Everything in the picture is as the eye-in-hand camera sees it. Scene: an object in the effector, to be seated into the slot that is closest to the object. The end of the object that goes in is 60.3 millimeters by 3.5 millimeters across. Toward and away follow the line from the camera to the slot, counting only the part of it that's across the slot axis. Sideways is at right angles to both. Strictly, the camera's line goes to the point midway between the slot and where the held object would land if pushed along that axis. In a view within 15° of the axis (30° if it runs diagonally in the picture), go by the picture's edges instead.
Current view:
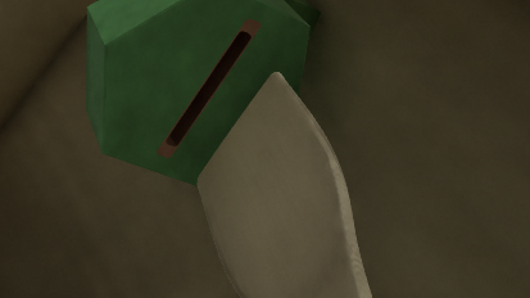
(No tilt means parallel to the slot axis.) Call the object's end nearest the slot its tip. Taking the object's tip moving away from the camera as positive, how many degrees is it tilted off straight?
7°
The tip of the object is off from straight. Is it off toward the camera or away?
away
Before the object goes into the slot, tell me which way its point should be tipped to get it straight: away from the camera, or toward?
Toward
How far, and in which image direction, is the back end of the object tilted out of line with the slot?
4° to the left
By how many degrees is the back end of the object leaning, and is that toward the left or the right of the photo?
4°, toward the left.
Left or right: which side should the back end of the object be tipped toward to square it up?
Right
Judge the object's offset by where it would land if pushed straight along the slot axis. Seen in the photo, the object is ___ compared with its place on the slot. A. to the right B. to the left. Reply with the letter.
A
